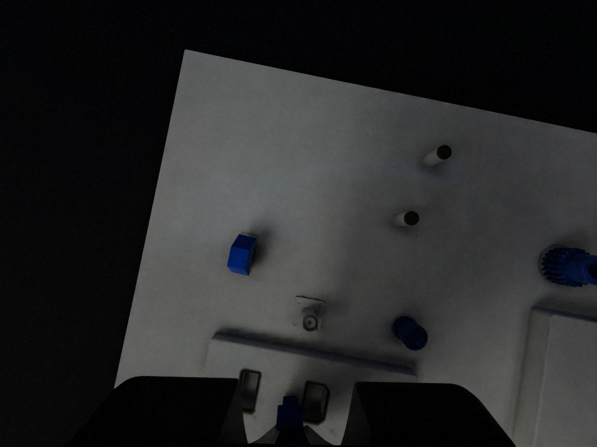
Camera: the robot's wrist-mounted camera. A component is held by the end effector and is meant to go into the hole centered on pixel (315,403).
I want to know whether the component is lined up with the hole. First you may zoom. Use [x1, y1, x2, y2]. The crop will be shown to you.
[230, 317, 360, 447]
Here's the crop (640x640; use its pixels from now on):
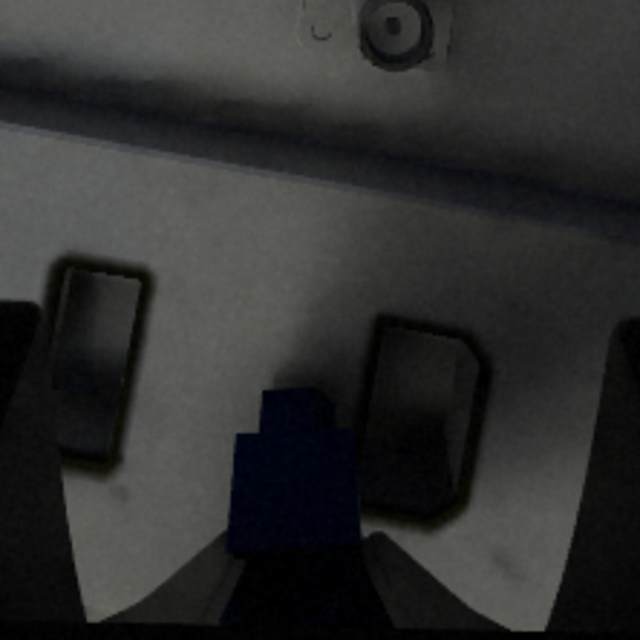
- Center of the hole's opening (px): (419, 424)
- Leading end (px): (302, 464)
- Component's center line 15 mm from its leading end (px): (300, 572)
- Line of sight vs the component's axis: 35°
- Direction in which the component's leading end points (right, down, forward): [-0.02, 0.02, 1.00]
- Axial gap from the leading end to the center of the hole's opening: 2 mm
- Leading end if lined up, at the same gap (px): (420, 435)
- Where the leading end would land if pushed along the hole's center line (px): (302, 452)
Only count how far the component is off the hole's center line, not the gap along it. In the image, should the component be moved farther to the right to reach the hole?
Yes
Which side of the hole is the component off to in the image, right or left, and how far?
Left, 13 mm
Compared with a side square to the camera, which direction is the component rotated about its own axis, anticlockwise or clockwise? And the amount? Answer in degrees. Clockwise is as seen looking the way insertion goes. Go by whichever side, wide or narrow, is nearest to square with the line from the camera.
Anticlockwise, 4°
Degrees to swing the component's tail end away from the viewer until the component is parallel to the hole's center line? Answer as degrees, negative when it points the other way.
-1
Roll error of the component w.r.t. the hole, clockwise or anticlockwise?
Anticlockwise
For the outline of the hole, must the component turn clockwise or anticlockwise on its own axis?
Clockwise
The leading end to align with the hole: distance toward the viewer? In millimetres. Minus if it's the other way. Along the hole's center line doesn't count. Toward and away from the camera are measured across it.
2
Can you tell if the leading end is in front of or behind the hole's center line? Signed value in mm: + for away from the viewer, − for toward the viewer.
2
